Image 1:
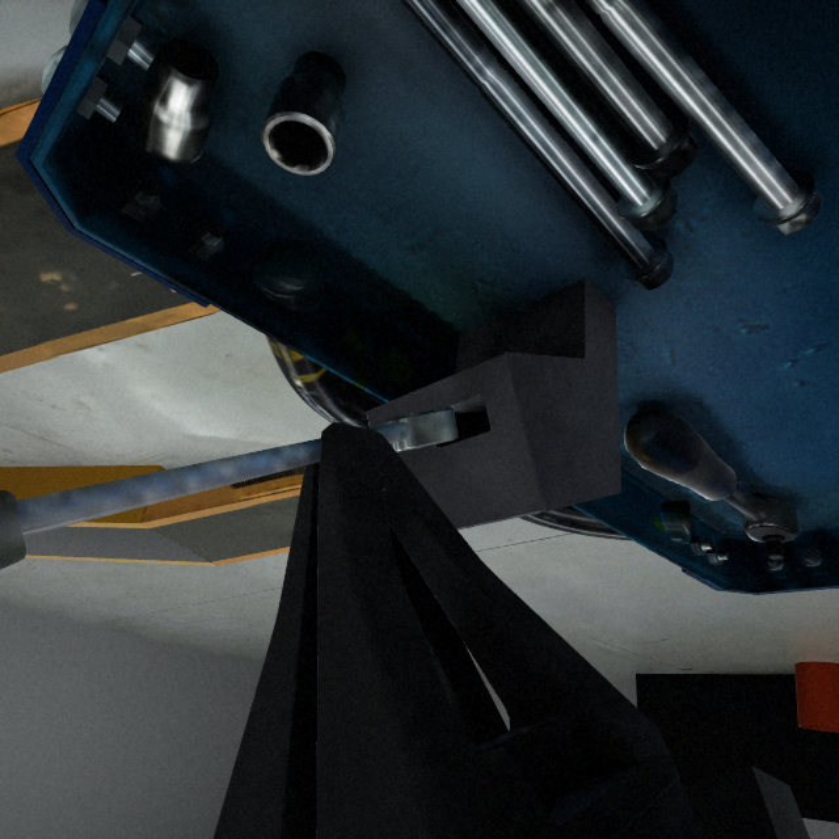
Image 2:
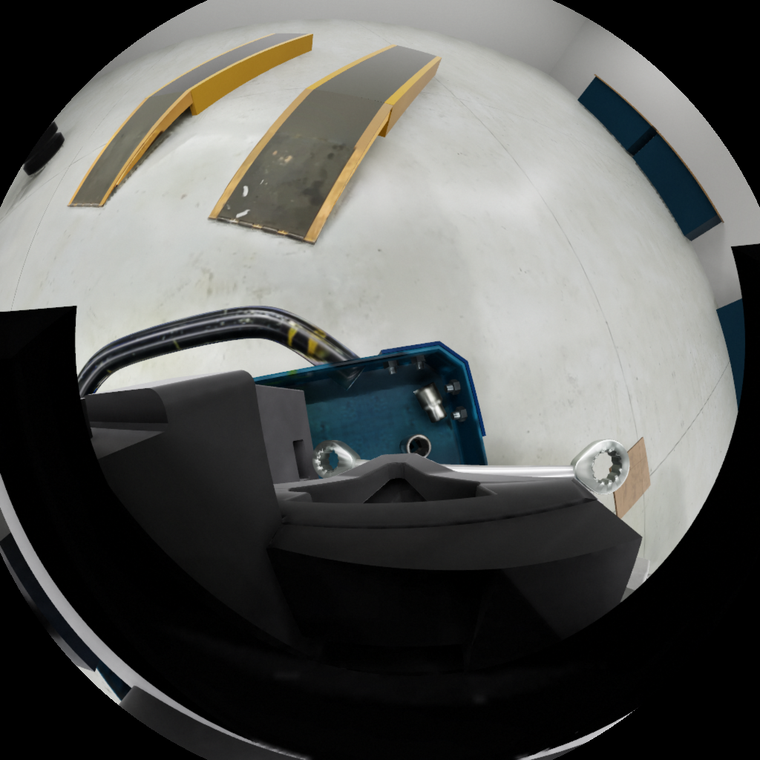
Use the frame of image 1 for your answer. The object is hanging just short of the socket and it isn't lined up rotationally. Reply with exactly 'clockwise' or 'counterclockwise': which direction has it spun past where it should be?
clockwise
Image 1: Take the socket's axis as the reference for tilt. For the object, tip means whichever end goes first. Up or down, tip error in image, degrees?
Up 5°
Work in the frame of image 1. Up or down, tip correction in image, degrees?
Down 5°
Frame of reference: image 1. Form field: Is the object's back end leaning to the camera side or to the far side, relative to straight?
The back end leans 12° to the camera side.
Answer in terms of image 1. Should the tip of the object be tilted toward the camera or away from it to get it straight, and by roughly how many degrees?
Toward the camera, 12°
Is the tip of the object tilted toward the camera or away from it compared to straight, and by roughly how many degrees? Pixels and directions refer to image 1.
Away from the camera, 12°
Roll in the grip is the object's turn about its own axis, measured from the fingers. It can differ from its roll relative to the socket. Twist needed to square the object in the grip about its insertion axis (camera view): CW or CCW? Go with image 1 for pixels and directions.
CCW
